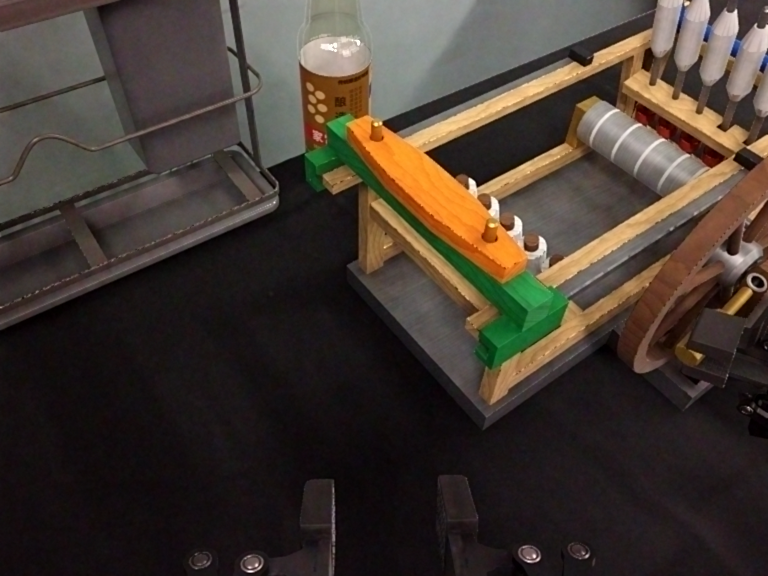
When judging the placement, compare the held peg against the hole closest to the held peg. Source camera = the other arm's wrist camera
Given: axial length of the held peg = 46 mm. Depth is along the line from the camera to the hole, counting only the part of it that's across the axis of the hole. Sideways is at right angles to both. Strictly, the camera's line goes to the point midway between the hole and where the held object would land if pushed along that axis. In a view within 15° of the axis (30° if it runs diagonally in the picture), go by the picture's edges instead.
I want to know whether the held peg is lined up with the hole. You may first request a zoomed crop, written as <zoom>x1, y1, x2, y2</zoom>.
<zoom>668, 240, 768, 340</zoom>
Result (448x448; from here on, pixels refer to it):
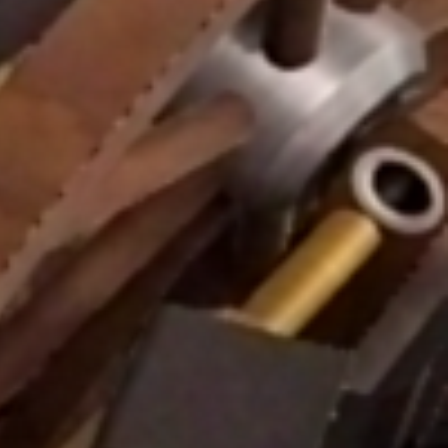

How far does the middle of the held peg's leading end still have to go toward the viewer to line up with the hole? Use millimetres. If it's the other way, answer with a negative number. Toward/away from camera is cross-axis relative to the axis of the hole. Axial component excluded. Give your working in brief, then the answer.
Leading end at (358, 224), hole at (398, 190)
Gap along the axis ≈ 7.2 mm
Pushed straight in, it lands at (402, 190)
Its miss has a component of 2.4 px toward the viewer
Scale that way ≈ 8.07 px/mm
Offset = 2.4 / 8.07 = 0.3 mm
Final answer: -0.3
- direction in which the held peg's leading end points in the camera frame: [0.74, -0.59, 0.33]
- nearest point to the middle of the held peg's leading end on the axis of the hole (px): (354, 224)
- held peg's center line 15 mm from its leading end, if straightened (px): (263, 297)
